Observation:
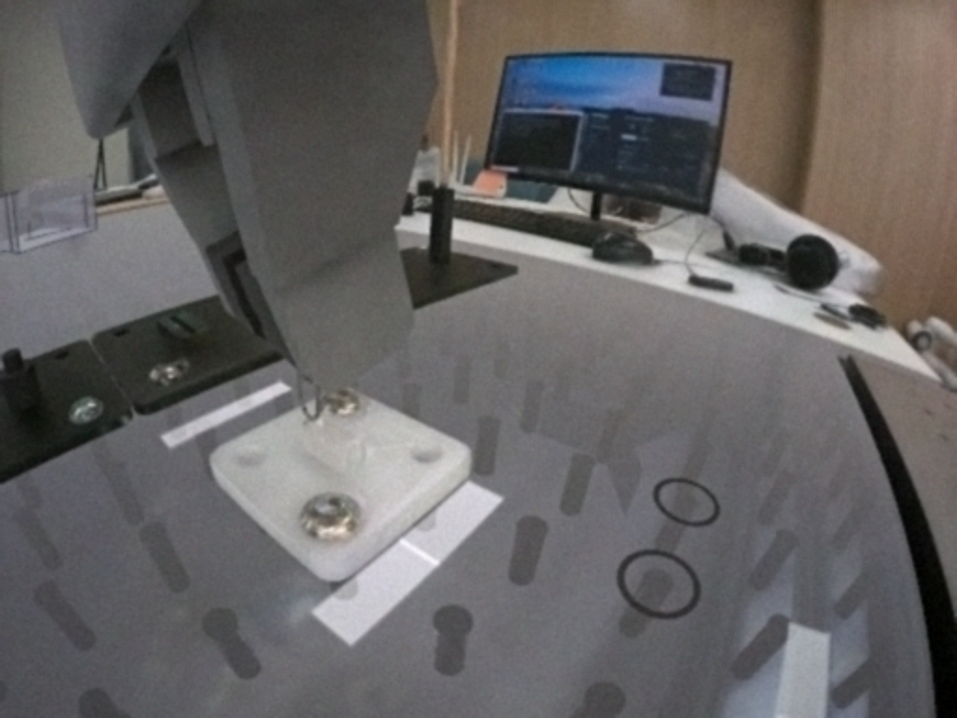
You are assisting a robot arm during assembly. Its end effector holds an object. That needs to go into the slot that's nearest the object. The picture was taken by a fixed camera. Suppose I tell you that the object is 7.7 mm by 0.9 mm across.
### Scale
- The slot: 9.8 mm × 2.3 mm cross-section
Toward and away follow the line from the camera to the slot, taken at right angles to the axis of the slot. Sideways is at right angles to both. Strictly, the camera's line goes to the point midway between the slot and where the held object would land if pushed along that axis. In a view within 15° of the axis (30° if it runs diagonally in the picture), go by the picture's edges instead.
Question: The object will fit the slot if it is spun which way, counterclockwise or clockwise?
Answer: counterclockwise

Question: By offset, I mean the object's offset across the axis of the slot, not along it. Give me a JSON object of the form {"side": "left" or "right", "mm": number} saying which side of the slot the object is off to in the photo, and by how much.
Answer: {"side": "left", "mm": 4}

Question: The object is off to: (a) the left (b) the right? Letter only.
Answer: a

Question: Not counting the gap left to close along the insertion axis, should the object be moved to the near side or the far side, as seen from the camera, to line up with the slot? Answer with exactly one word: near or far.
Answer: far
